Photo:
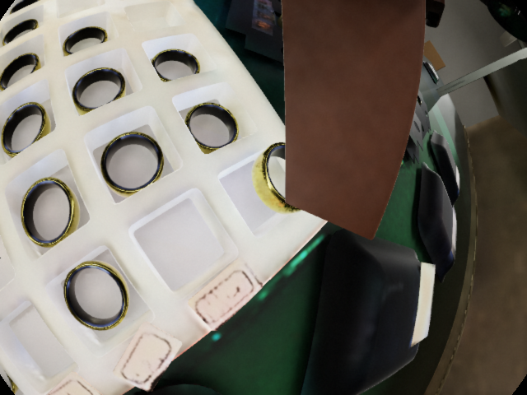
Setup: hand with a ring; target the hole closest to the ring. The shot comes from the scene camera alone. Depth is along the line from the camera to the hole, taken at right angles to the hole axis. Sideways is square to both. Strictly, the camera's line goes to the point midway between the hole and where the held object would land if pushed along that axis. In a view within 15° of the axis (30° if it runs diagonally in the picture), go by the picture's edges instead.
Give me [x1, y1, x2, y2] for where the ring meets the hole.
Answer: [160, 90, 350, 280]
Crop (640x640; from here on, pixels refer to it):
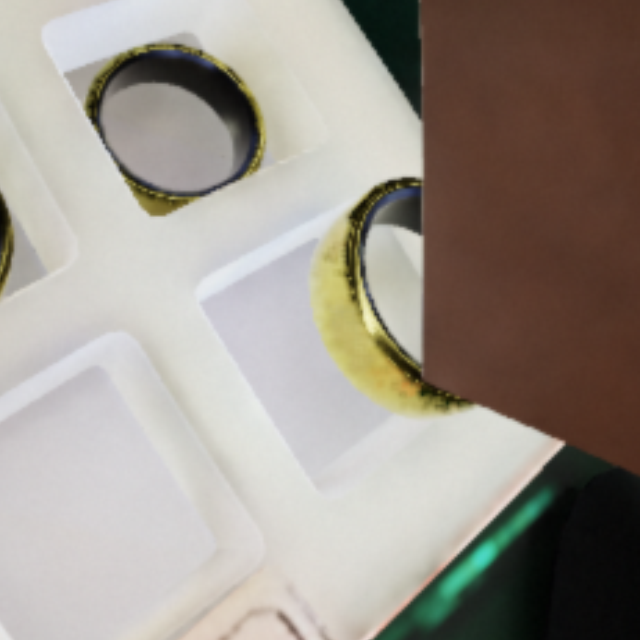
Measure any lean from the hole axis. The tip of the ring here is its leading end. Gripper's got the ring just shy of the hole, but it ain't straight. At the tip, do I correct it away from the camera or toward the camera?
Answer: Away
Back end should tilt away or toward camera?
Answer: toward
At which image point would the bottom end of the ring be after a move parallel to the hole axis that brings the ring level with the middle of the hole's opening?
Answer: (349,337)
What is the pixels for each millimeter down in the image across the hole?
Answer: 8.8
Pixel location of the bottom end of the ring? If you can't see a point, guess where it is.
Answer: (406,310)
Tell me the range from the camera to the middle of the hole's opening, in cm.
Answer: 8.4 cm
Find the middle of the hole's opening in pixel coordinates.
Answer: (348,338)
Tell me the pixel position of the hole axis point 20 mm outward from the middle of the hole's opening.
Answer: (456,286)
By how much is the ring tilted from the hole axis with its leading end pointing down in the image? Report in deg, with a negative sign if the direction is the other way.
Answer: 4
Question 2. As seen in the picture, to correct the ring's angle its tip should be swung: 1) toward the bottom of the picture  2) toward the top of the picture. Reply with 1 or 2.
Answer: 2
